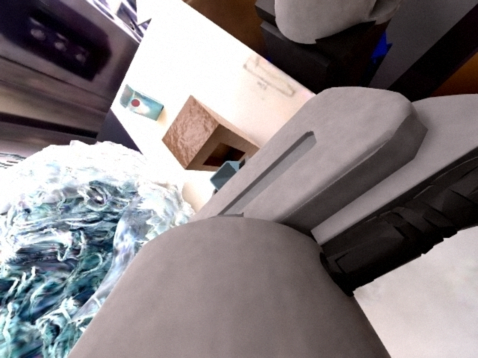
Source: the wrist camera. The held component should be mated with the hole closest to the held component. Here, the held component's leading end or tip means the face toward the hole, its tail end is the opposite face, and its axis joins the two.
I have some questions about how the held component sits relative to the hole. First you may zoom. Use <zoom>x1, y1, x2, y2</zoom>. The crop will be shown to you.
<zoom>160, 100, 260, 200</zoom>
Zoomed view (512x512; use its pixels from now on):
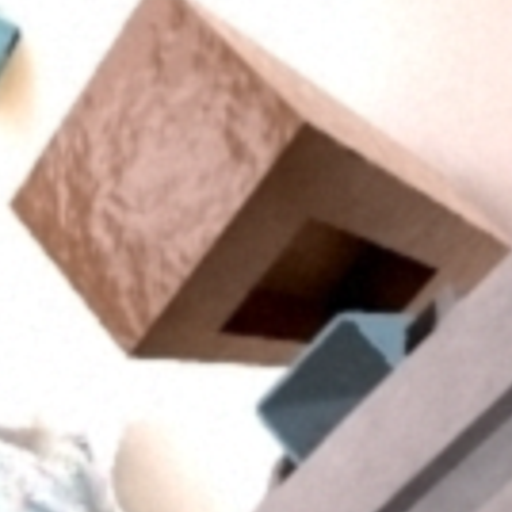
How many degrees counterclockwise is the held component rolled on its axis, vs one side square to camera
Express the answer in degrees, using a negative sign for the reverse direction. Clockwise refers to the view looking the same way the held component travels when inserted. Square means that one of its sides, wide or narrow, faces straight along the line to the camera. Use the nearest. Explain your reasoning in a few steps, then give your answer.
Across its leading end, its midline runs from (325, 395) to (406, 310)
Square to the camera, that would run from (318, 394) to (411, 313)
So it's rolled about 18° counterclockwise
Final answer: 18
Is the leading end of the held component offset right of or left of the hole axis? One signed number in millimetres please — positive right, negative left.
-5.7
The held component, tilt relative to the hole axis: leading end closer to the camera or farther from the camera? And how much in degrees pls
6 deg closer
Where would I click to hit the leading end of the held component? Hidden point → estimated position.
(365, 354)
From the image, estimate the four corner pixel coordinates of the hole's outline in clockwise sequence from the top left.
(309, 216), (440, 268), (368, 350), (217, 332)
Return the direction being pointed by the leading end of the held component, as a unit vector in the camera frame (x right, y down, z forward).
[-0.65, -0.74, 0.17]
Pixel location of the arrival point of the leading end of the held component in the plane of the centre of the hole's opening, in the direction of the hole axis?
(328, 314)
